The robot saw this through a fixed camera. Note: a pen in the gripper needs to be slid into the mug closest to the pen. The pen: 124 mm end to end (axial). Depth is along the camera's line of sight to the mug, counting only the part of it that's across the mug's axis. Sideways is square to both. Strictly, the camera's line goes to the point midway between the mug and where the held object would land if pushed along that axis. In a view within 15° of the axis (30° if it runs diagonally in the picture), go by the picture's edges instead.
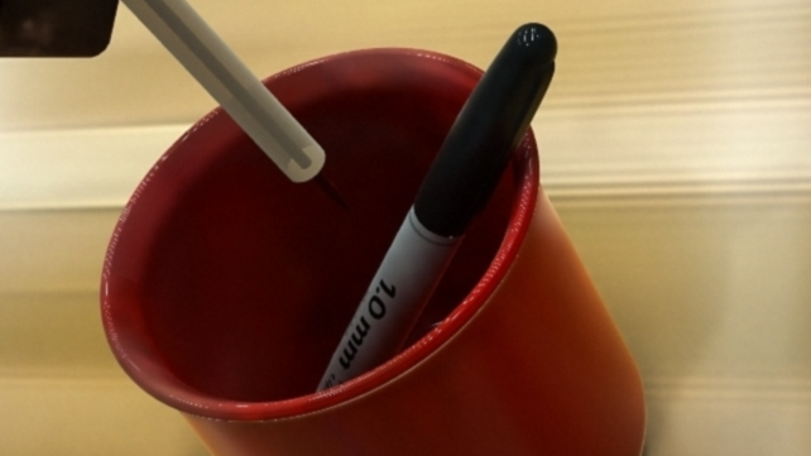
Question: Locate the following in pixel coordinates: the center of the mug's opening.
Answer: (311, 219)

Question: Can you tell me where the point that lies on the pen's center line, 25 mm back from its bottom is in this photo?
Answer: (280, 136)

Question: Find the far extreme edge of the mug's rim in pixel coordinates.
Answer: (237, 99)

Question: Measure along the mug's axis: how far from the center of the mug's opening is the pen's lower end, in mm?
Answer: 2 mm

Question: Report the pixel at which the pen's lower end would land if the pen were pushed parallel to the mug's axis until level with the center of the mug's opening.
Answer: (354, 217)

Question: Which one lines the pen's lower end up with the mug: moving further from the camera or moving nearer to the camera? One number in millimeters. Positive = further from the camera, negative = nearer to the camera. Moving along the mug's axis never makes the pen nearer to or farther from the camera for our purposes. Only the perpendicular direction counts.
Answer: 6

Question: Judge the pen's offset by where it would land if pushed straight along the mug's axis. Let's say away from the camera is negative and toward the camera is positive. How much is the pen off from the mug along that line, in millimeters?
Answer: +6 mm

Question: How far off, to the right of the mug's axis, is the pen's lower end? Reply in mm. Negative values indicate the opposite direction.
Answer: 7

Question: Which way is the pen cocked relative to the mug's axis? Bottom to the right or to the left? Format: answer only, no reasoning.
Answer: right

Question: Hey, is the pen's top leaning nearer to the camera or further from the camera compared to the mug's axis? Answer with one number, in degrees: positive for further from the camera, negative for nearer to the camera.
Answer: -1.5

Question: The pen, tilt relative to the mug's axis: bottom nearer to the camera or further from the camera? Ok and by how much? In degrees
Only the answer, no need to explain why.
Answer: 1.5° further
